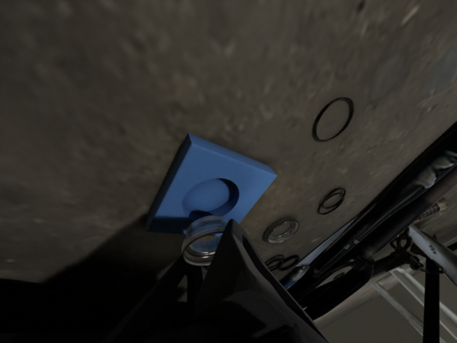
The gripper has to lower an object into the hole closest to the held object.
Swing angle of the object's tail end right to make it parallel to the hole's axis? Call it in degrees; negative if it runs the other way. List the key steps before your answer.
Leading end at (208, 229)
10 mm back along its center line: (210, 240)
If it were straight, that would be at (211, 240)
The difference has a component of 0.9 px left
At about 1.4 px/mm, that's 0.9 / 1.4 = 0.6 mm
Its tail end leans asin(0.6 / 10) = 3° that way, so its leading end points right
So: +3
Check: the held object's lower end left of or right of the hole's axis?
Left
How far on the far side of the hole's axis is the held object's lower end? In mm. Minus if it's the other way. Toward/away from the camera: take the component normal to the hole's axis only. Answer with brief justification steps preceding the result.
Leading end at (208, 229), hole at (211, 201)
Gap along the axis ≈ 8.9 mm
Pushed straight in, it lands at (205, 220)
Its miss has a component of 15.5 px away from the camera
Scale that way ≈ 0.82 px/mm
Offset = 15.5 / 0.82 = 18.9 mm
So: +18.9
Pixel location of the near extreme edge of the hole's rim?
(205, 180)
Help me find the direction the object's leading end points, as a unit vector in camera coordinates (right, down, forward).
[-0.26, -0.59, 0.76]
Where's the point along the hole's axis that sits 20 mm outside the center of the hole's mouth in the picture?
(219, 222)
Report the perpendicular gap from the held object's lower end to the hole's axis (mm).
20.9
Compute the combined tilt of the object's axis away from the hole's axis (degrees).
4
